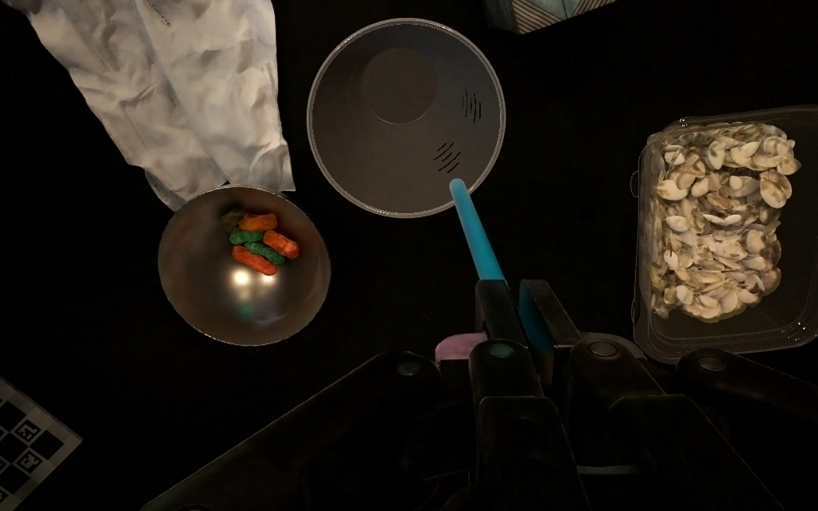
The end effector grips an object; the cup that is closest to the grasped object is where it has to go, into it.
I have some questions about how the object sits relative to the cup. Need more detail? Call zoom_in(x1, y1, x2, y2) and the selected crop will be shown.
zoom_in(250, 0, 690, 440)
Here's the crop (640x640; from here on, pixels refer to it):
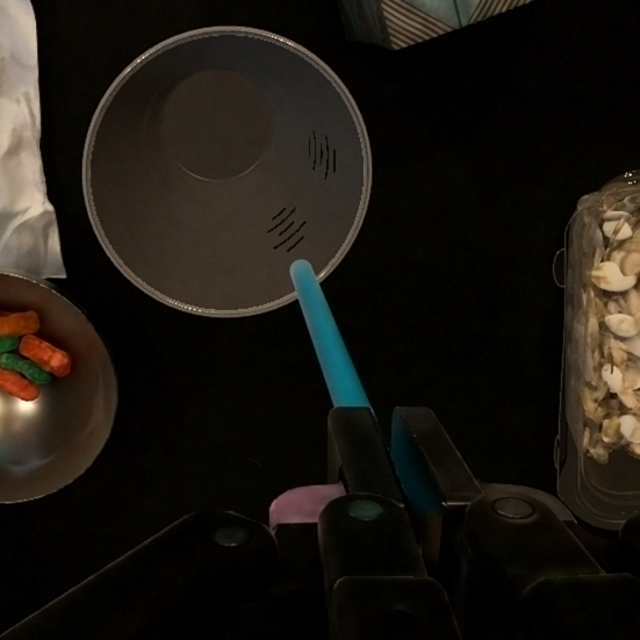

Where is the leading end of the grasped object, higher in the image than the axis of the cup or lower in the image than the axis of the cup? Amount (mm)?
24 mm lower

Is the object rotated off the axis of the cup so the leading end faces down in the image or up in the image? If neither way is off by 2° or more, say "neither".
neither

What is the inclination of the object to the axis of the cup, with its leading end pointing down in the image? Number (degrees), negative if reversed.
-1

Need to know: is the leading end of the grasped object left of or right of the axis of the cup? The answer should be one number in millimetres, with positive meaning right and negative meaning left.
22

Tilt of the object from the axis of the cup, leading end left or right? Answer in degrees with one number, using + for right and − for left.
0

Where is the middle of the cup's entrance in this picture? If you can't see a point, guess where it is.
(227, 179)

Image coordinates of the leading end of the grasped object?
(300, 269)

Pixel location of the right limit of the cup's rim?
(365, 179)

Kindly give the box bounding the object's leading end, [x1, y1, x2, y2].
[289, 258, 311, 280]

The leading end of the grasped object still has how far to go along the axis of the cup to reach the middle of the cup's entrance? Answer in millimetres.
Can't tell exactly when looking along the axis: about 0 to 34 mm. A side view would settle it.

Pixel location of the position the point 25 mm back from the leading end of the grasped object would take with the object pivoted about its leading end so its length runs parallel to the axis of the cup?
(309, 290)

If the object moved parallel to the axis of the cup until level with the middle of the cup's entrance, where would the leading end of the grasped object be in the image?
(292, 248)
